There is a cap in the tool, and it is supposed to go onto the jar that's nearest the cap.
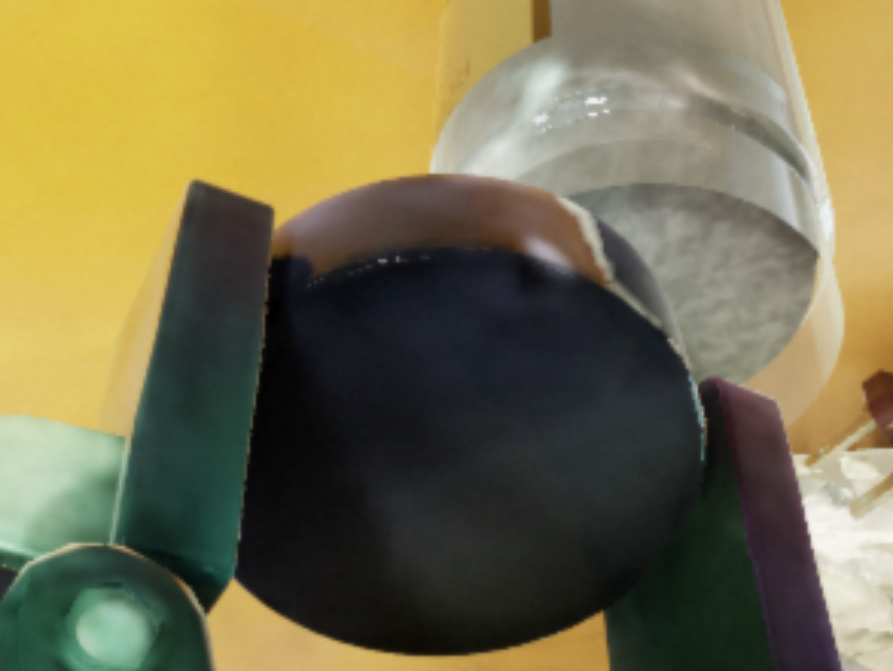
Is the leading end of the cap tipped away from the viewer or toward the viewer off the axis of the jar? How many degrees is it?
Away, 9°
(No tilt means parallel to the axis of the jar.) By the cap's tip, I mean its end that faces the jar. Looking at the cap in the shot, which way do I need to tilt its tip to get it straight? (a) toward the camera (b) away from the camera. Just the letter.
a
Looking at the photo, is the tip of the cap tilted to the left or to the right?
To the left.
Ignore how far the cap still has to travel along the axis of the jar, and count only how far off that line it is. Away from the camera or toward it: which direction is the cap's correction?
Away from the camera.
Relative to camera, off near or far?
Near
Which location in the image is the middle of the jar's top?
[631, 291]
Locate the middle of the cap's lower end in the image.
[441, 390]
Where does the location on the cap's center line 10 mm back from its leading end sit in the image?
[445, 458]
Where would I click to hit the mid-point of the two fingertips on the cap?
[455, 357]
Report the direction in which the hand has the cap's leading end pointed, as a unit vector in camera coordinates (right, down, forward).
[-0.05, -0.60, 0.80]
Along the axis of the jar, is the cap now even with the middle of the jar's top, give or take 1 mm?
No
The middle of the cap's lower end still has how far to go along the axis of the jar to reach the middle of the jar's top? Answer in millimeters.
16.1 mm
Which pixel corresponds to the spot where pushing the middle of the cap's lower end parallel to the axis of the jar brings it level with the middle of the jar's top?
[447, 276]
